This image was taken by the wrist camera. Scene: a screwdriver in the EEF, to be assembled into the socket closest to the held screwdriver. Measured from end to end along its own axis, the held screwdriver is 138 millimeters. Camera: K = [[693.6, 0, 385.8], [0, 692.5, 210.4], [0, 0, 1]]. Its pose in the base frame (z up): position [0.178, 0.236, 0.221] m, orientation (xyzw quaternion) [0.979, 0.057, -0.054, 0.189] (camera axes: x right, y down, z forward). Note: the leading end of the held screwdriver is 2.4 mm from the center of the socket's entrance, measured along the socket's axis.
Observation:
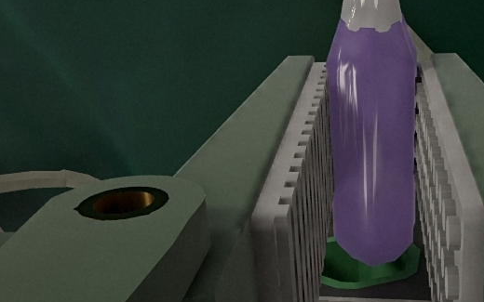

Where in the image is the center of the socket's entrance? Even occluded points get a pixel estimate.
[357, 258]
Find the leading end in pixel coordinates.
[375, 248]
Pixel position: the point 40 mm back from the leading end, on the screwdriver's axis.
[372, 62]
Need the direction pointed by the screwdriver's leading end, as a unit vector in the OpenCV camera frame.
[0.00, 0.79, 0.61]
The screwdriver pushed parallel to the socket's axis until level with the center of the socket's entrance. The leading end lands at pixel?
[375, 259]
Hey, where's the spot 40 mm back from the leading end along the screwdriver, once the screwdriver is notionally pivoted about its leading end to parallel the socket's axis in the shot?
[370, 43]
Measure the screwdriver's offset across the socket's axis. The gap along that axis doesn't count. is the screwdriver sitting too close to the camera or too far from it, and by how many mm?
too close to the camera, 1 mm
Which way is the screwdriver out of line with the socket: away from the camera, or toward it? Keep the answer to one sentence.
It is out of line toward the camera.
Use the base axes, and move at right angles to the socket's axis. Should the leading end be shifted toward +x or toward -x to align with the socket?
-x
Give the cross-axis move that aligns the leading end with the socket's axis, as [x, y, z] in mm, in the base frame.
[-3.8, -0.4, -0.3]
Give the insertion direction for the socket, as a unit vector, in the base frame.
[0.11, -0.99, 0.00]
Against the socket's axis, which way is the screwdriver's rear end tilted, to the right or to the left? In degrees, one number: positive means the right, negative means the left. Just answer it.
0
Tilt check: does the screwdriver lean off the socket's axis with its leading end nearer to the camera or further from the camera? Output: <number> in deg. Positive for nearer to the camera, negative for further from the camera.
-16
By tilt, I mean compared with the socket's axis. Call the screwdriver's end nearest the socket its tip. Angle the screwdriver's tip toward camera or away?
toward
